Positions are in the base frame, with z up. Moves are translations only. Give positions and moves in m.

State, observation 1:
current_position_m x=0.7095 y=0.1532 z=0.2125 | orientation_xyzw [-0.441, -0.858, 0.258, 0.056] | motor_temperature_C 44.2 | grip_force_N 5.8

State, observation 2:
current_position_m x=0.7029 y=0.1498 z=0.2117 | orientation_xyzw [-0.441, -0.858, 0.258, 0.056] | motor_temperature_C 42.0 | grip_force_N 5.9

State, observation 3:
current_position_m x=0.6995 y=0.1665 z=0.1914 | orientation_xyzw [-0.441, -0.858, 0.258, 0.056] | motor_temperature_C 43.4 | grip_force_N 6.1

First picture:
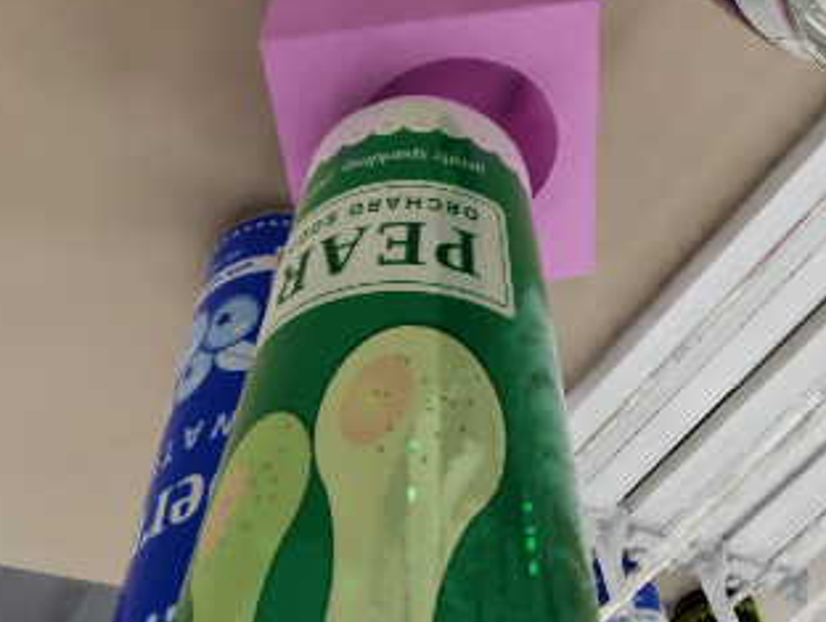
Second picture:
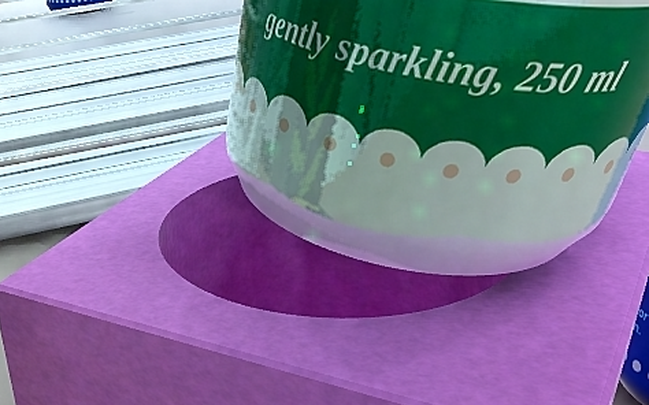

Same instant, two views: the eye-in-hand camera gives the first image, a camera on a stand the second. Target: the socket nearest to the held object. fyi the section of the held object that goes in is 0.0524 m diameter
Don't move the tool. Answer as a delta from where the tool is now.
x=0.0000 y=0.0000 z=0.0000
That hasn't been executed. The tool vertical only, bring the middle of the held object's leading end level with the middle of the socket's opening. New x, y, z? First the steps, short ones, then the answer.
Now at x=0.6995 y=0.1665 z=0.1914
Move by x=0.0000 y=0.0000 z=-0.0067
x: 0.6995 + 0.0000 = 0.6995
y: 0.1665 + 0.0000 = 0.1665
z: 0.1914 - 0.0067 = 0.1847
=> x=0.6995 y=0.1665 z=0.1847
